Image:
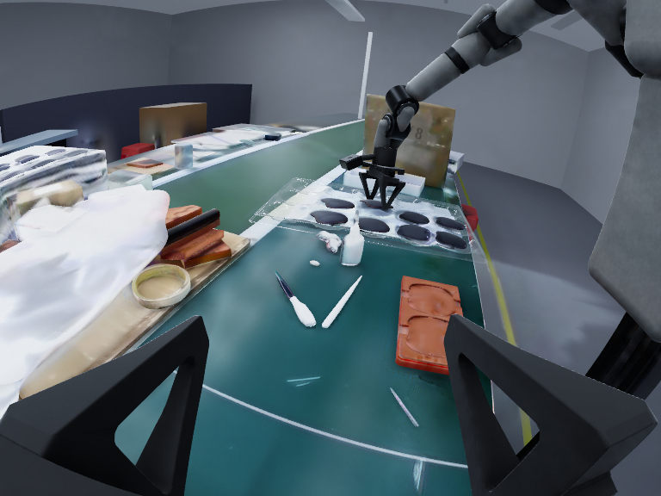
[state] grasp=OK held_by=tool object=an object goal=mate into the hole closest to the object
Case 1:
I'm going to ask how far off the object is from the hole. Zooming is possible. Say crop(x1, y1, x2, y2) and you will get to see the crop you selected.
crop(320, 160, 420, 260)
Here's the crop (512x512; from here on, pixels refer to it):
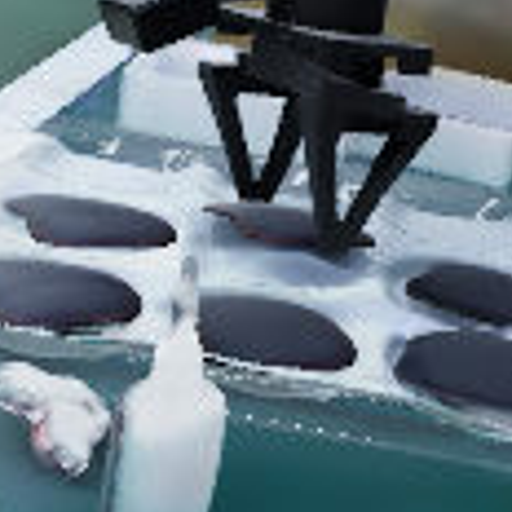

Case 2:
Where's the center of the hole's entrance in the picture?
(283, 251)

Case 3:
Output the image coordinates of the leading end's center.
(288, 228)

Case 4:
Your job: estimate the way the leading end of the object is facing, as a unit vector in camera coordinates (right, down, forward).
[-0.13, 0.93, 0.34]

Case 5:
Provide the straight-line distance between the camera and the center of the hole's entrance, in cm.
80.8 cm

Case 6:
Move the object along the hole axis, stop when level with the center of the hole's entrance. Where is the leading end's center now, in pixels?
(285, 243)

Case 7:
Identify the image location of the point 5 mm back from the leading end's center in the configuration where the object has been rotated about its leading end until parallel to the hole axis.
(289, 218)

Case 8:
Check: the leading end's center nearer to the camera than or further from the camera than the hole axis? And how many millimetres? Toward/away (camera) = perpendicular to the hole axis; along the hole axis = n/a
Hard to tell from this view: somewhere between 4.0 mm nearer and 22.0 mm further. A closer look or another angle would help.

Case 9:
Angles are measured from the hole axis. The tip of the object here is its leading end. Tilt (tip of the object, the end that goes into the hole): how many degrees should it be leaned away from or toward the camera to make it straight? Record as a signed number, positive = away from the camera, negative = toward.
7.5°

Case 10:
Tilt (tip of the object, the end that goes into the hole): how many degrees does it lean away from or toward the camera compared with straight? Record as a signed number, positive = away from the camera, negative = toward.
-7.5°
